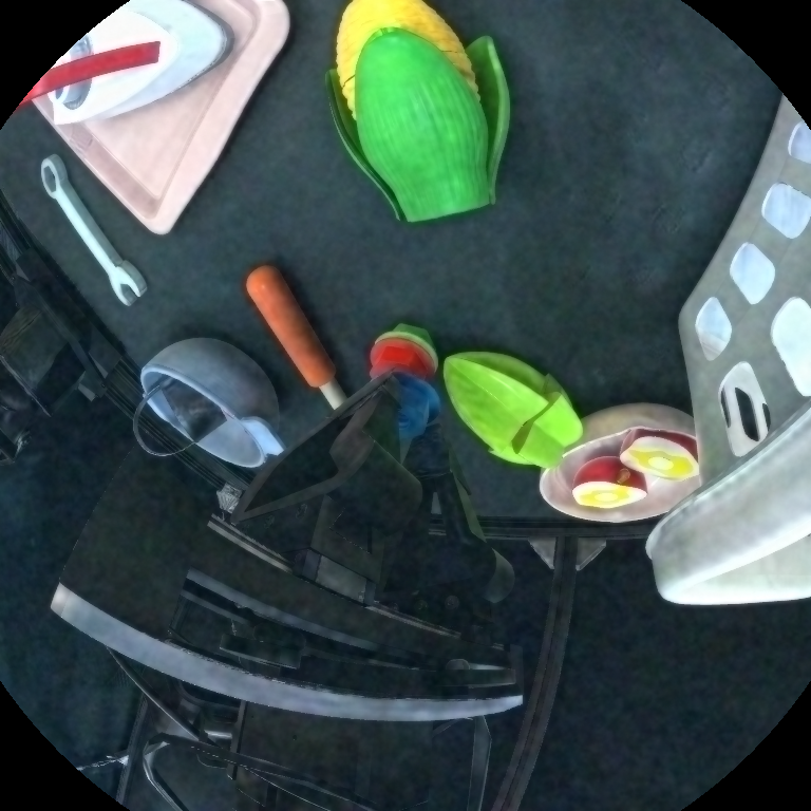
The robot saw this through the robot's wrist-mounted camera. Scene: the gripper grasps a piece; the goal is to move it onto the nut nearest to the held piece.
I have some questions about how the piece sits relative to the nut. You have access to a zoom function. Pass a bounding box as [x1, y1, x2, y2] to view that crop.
[340, 310, 500, 470]
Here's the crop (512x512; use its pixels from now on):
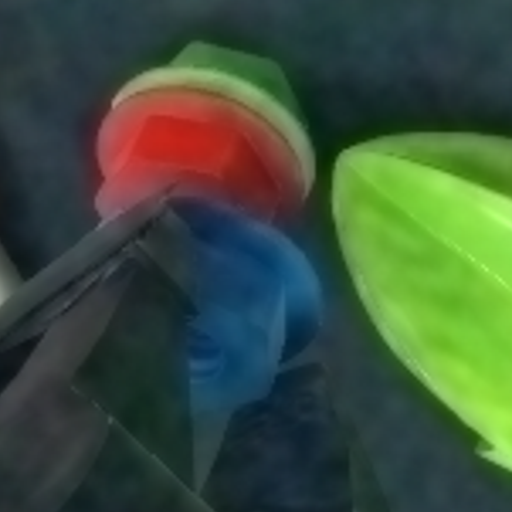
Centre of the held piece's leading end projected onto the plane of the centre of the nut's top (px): [228, 217]
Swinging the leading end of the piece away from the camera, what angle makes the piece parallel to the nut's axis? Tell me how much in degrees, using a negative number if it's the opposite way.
-4
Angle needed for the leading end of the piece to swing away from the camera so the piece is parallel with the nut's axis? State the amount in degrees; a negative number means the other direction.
-4
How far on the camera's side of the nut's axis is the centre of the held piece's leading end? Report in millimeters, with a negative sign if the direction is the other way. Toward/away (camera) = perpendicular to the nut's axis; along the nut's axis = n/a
5.9
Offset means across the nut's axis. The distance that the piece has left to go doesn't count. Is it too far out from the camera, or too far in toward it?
Too far in toward the camera, 5.9 mm.
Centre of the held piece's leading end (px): [204, 283]
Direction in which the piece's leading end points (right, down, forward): [0.25, -0.73, 0.64]
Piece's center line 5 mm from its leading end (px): [195, 309]
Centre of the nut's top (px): [177, 224]
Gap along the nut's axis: 13.0 mm
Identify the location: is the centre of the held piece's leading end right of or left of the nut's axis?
Right
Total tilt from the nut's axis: 4°
